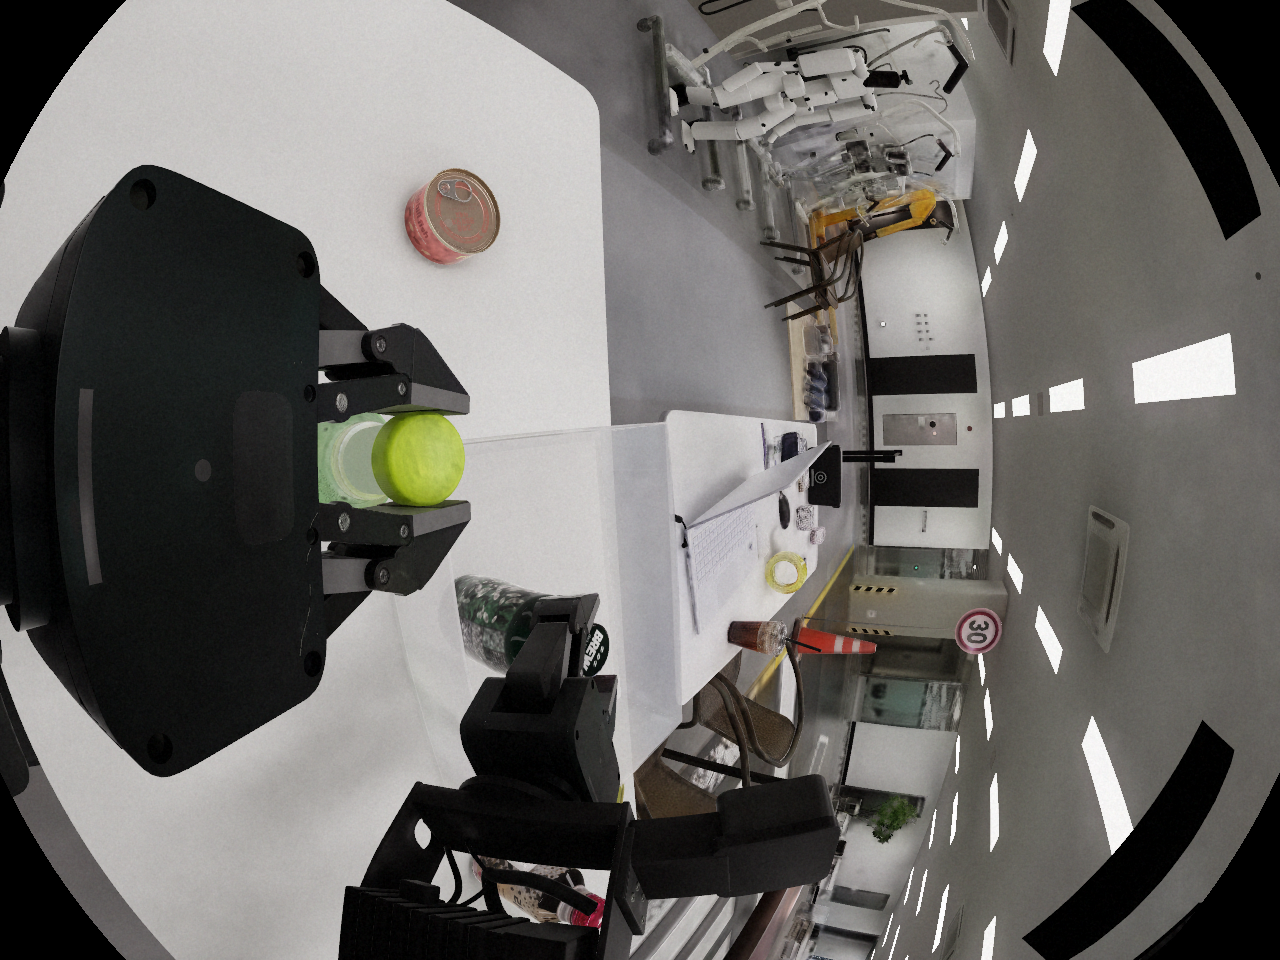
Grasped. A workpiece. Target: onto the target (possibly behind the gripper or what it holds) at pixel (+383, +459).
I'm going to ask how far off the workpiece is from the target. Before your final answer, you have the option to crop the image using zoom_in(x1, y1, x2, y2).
zoom_in(310, 400, 480, 570)
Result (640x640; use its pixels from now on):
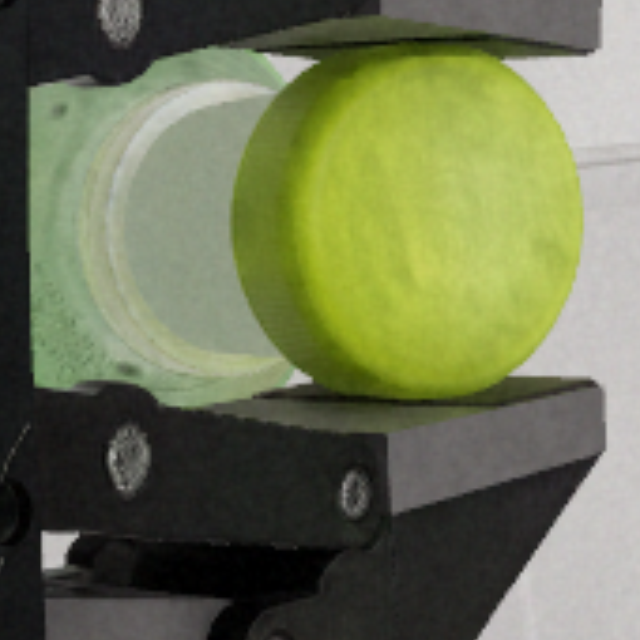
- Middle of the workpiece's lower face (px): (383, 222)
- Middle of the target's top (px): (276, 225)
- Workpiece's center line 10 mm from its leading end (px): (439, 220)
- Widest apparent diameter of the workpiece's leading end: 352 px
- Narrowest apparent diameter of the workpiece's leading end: 296 px
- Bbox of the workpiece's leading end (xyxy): [228, 47, 526, 398]
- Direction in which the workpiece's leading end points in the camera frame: [-0.82, -0.02, 0.57]
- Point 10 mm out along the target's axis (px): (322, 223)
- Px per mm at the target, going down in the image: 10.1
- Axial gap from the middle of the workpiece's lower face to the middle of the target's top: 25.3 mm
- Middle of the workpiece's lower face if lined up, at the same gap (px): (402, 218)
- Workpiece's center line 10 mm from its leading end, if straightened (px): (442, 219)
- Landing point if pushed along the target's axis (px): (259, 228)

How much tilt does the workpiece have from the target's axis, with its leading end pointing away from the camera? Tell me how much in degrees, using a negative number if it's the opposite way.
+2

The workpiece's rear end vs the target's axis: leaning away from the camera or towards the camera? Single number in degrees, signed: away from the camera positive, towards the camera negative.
-2

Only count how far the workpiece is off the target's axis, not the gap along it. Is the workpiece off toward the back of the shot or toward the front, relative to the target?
Toward the front
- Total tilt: 2 deg
